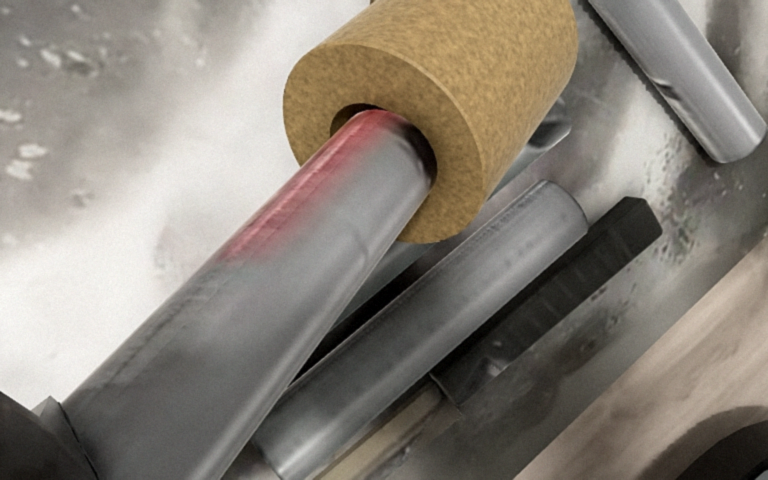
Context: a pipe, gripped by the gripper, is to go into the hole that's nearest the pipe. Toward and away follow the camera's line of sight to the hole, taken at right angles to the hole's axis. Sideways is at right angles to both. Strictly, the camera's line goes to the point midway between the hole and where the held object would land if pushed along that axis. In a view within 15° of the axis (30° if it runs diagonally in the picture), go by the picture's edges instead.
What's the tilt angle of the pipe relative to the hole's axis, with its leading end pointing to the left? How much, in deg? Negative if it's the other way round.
+1
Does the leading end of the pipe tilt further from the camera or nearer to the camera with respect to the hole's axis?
further
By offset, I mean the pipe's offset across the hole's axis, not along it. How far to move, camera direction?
3.2 mm away from the camera.
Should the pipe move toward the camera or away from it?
away
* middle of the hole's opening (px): (376, 153)
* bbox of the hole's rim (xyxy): [330, 103, 426, 198]
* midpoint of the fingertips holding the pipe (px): (92, 473)
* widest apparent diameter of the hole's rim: 112 px
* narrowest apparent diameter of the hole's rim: 76 px
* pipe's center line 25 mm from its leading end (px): (324, 231)
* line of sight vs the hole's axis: 47 degrees
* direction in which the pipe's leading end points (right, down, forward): [0.45, -0.60, 0.66]
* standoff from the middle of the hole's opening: 1.9 mm
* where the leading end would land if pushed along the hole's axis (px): (392, 153)
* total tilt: 4 degrees
